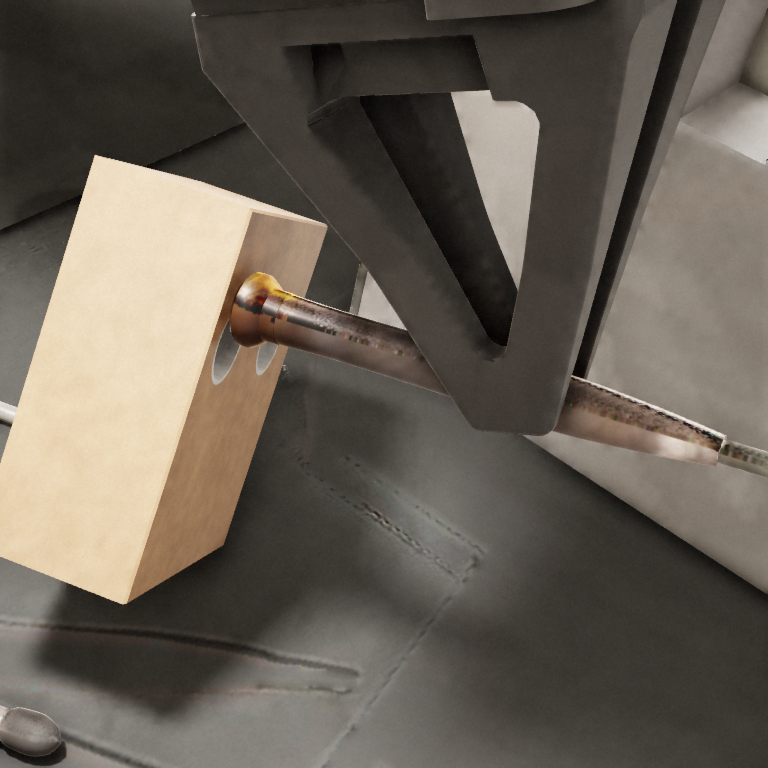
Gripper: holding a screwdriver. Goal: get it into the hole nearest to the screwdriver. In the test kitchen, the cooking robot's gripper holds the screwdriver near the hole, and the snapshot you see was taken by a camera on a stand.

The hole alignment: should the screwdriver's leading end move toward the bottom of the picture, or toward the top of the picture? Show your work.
Leading end at (244, 306), hole at (230, 343)
Gap along the axis ≈ 1.5 mm
Pushed straight in, it lands at (236, 304)
Its miss has a component of 38.9 px toward the top of the picture
Scale that way ≈ 5.5 px/mm
Offset = 38.9 / 5.5 = 7.1 mm
Final answer: Down

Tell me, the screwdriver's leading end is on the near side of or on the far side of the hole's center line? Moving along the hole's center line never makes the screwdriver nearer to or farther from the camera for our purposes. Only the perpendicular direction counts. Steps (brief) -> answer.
Leading end at (244, 306), hole at (230, 343)
Gap along the axis ≈ 1.5 mm
Pushed straight in, it lands at (236, 304)
Its miss has a component of 7.0 px to the near side
Scale that way ≈ 1.41 px/mm
Offset = 7.0 / 1.41 = 5.0 mm
Final answer: Near side

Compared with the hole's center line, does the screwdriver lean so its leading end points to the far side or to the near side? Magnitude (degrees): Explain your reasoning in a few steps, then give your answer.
If it were straight, the screwdriver would be seen about 75° from end-on
It's seen about 62° from end-on
Its back end leans 75 - 62 = 13° to the near side, so its leading end points to the far side
Final answer: Far side, 13 deg

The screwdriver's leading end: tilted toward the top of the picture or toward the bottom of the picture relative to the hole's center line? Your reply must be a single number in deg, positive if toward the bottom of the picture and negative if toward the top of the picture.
2

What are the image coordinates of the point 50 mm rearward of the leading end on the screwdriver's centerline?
(499, 384)

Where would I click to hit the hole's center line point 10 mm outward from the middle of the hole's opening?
(280, 361)

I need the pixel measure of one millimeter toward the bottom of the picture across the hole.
5.4

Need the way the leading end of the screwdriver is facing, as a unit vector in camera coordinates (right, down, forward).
[-0.89, -0.28, 0.36]

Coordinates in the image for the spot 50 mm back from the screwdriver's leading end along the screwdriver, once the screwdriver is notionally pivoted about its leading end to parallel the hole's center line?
(506, 399)
